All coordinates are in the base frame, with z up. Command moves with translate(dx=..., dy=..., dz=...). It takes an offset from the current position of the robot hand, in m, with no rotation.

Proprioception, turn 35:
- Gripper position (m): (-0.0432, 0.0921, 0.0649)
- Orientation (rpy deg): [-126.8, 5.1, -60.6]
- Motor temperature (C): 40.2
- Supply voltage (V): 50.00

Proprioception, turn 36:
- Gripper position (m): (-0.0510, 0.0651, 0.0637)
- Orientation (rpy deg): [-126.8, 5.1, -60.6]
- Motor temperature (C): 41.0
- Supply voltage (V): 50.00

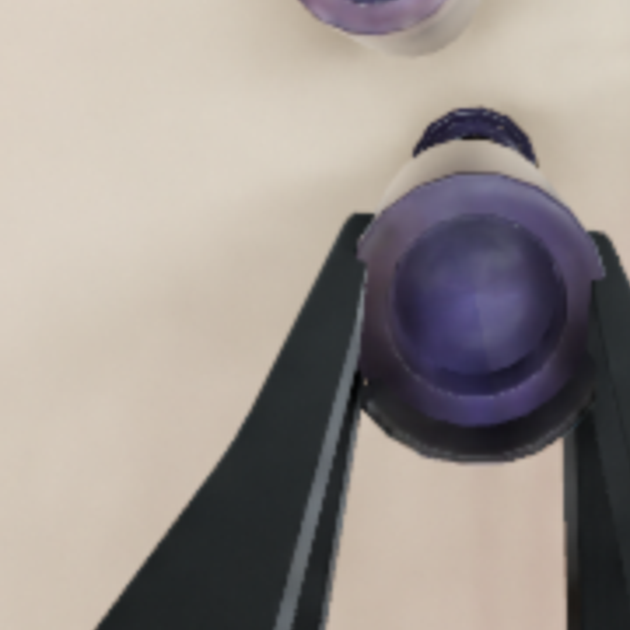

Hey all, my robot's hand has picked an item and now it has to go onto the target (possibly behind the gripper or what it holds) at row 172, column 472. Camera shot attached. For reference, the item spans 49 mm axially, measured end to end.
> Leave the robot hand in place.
translate(dx=0.0000, dy=0.0000, dz=0.0000)
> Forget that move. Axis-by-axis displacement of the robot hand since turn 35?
(-0.0078, -0.0270, -0.0012)
